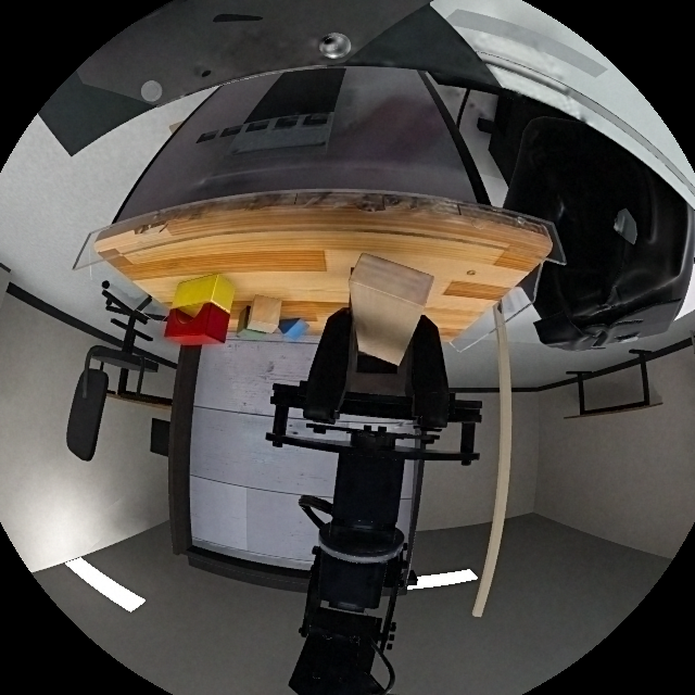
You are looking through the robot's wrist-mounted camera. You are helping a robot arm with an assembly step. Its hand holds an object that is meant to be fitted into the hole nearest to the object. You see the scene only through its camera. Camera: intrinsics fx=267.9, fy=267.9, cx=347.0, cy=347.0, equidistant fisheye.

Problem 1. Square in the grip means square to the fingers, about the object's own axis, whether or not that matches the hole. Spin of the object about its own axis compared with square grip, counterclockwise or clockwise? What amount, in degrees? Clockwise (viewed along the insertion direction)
Clockwise, 17°
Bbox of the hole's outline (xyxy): [355, 350, 399, 373]
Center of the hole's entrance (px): (377, 361)
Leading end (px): (382, 348)
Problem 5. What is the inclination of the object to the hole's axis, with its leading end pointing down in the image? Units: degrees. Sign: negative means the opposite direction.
0
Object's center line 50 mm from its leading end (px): (385, 321)
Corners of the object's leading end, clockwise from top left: (366, 331), (406, 346), (398, 366), (358, 350)
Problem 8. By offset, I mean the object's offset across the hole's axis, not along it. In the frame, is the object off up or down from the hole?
up
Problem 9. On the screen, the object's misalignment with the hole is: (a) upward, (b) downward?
(a) upward
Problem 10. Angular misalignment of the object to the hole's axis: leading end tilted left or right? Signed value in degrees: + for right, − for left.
0
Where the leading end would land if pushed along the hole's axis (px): (382, 352)
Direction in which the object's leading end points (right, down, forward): [0.09, 0.27, 0.96]
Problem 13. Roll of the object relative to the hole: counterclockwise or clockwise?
Clockwise
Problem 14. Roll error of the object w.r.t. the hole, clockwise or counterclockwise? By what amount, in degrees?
Clockwise, 21°
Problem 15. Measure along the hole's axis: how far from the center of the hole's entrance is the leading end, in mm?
Can't tell exactly from nearly end-on: probably 2 to 22 mm. A look from the side would help.
